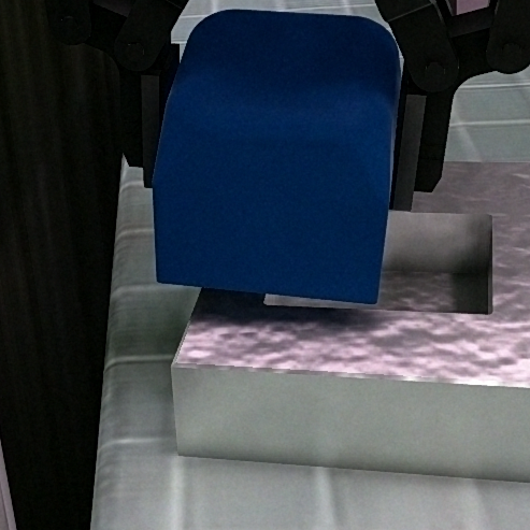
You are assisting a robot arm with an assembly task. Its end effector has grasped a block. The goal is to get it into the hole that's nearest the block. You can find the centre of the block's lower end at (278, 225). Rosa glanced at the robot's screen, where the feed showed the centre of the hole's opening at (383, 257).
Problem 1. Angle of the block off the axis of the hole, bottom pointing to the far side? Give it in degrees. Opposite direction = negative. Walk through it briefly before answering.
If it were straight, the block would be seen about 64° from end-on
It's seen about 52° from end-on
Its tail end leans 64 - 52 = 12° to the near side, so its bottom points to the far side
Answer: 12
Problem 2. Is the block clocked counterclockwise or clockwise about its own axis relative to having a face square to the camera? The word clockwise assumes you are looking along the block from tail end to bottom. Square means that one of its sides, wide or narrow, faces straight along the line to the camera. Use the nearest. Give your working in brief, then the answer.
Across its bottom, its midline runs from (175, 216) to (384, 234)
Square to the camera, that would run from (173, 222) to (384, 228)
So it's rolled about 5° clockwise
Answer: clockwise
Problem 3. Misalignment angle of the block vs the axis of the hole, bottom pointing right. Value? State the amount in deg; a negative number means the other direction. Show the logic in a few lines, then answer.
Bottom at (278, 225)
50 mm back along its center line: (284, 82)
If it were straight, that would be at (273, 65)
The difference has a component of 11.8 px right
At about 3.61 px/mm, that's 11.8 / 3.61 = 3.3 mm
Its tail end leans asin(3.3 / 50) = 4° that way, so its bottom points left
Answer: -4
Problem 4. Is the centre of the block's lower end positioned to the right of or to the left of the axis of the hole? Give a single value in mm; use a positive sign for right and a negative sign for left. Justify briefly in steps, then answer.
Bottom at (278, 225), hole at (383, 257)
Gap along the axis ≈ 17.4 mm
Pushed straight in, it lands at (279, 275)
Its miss has a component of 103.6 px left
Scale that way ≈ 3.25 px/mm
Offset = 103.6 / 3.25 = 31.9 mm
Answer: -31.9
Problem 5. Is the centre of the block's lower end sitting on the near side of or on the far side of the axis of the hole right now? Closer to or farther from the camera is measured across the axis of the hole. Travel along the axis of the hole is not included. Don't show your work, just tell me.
near side
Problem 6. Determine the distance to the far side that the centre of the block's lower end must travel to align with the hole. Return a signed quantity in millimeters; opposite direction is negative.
11.3
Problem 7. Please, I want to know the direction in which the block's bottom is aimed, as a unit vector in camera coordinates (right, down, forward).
[0.06, 0.72, 0.69]
